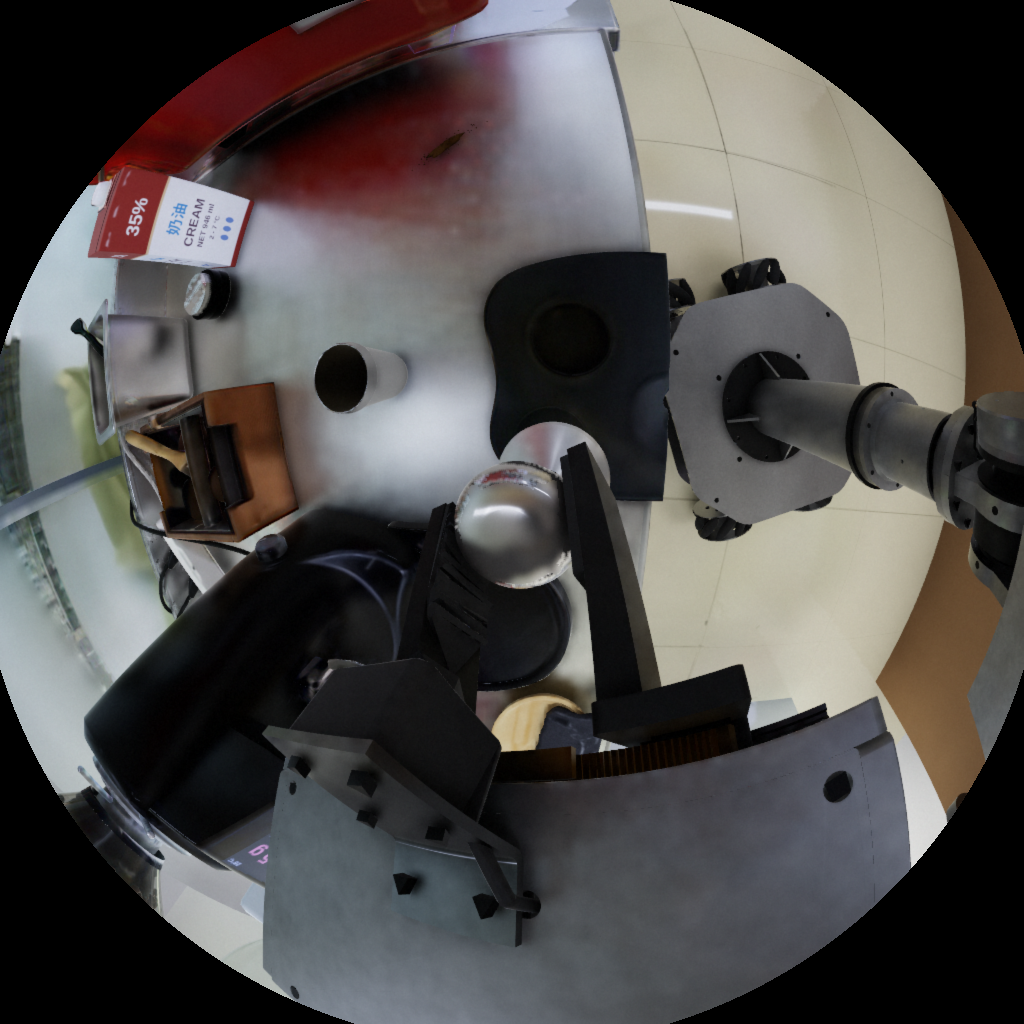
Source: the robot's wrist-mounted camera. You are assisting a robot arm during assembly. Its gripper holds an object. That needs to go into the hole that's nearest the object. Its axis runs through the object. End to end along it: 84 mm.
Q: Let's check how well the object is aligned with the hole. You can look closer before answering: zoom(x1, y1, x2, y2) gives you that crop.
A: zoom(430, 350, 690, 610)
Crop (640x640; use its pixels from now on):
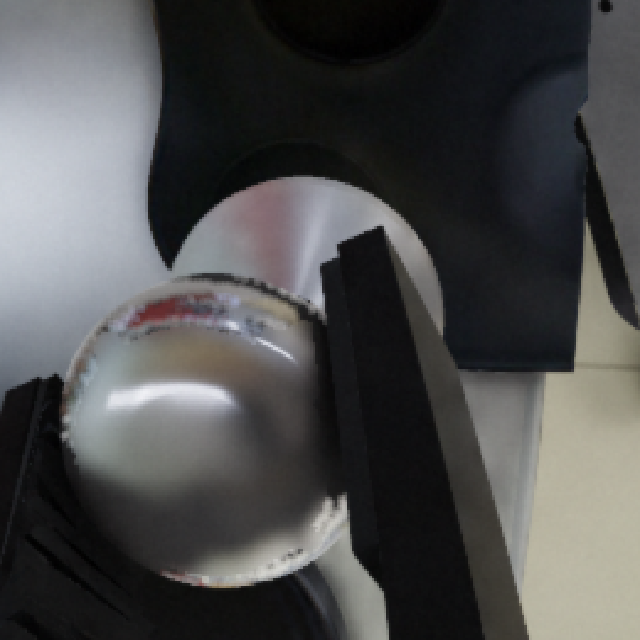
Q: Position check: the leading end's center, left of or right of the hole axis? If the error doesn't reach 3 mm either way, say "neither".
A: Right
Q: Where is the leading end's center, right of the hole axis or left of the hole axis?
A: Right
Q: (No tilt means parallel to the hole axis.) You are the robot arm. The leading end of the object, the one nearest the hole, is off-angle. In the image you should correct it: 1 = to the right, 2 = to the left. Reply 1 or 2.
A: 2
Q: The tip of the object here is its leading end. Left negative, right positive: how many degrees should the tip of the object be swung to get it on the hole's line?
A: -4°
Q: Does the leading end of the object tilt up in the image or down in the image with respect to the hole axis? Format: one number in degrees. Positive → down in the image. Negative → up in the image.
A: 2
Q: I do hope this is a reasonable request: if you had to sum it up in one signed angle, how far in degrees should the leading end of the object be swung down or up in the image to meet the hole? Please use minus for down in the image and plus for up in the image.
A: +2°
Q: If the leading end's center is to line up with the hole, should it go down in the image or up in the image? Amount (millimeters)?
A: Down, 4.8 mm
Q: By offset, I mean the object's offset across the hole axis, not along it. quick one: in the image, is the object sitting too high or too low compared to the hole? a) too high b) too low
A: a
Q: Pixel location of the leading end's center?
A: [304, 315]
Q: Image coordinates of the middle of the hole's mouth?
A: [298, 235]
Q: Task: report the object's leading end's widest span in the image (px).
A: 275 px
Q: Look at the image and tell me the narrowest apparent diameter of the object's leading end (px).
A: 263 px
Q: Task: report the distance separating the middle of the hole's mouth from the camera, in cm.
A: 30.8 cm
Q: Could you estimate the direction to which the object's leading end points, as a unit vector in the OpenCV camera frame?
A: [0.27, -0.30, 0.91]
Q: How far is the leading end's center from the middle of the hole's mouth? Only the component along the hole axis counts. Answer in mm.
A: Can't tell exactly when looking along the axis: roughly 94 to 125 mm. A side view would help.
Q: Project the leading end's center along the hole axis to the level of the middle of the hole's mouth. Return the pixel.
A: [340, 223]
